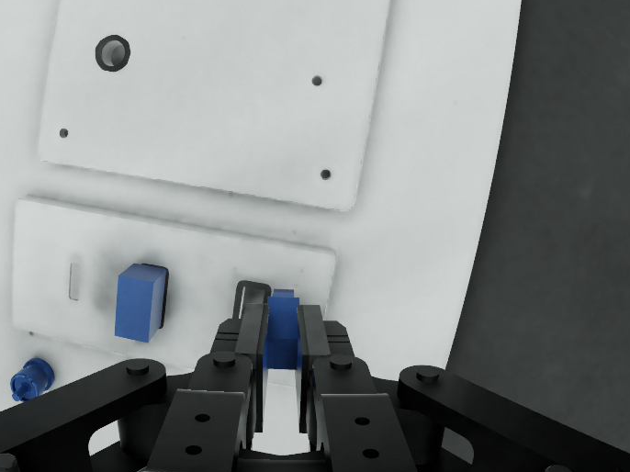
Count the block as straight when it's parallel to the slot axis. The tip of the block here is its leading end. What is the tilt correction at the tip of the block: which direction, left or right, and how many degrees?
Right, 2°
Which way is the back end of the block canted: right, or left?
It's canted right.
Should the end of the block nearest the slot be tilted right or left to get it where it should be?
right
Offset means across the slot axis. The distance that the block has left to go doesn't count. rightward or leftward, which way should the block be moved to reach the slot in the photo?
leftward
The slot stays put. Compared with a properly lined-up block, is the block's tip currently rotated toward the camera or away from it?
The tip is rotated 4° toward the camera.
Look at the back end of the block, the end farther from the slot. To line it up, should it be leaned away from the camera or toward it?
Toward it
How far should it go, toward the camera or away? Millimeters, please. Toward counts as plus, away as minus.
-6.0 mm
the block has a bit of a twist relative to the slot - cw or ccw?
ccw
